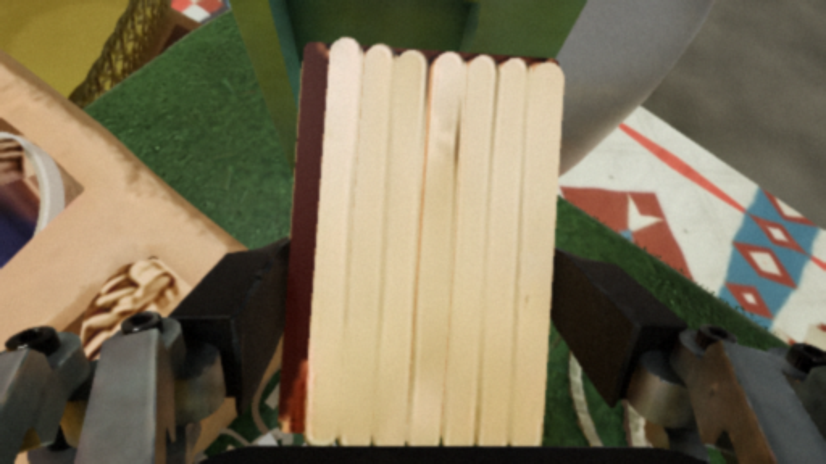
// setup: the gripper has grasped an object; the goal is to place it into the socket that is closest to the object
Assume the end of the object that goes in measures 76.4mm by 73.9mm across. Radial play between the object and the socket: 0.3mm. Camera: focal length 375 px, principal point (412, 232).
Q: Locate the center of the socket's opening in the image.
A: (375, 73)
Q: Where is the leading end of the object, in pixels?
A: (423, 94)
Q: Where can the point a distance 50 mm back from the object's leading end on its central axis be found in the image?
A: (418, 227)
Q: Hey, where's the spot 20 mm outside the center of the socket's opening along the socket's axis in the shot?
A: (372, 109)
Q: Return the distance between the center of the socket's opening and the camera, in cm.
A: 17.9 cm
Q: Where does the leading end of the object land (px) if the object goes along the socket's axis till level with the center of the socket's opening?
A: (423, 43)
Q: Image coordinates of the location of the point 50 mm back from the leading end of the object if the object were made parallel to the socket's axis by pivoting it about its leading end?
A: (422, 214)
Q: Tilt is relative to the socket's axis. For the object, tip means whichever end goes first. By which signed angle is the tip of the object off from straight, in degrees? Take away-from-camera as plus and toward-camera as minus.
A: -22.4°
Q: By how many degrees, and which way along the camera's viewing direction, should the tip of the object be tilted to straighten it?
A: 22.4° away from the camera
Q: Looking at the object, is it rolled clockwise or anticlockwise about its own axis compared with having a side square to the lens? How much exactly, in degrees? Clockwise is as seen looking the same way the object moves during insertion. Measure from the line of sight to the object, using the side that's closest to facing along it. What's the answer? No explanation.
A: Clockwise, 4.6°
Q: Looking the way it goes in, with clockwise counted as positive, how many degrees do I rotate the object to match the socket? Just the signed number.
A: +1.6
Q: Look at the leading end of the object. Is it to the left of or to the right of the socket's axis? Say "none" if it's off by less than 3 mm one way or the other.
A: Right
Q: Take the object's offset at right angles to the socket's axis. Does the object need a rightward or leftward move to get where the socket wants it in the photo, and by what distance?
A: Leftward, 19.8 mm
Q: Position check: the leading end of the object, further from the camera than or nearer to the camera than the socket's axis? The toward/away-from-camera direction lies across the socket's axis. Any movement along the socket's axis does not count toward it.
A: Nearer
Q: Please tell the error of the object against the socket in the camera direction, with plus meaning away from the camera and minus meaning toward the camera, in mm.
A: -17.2 mm
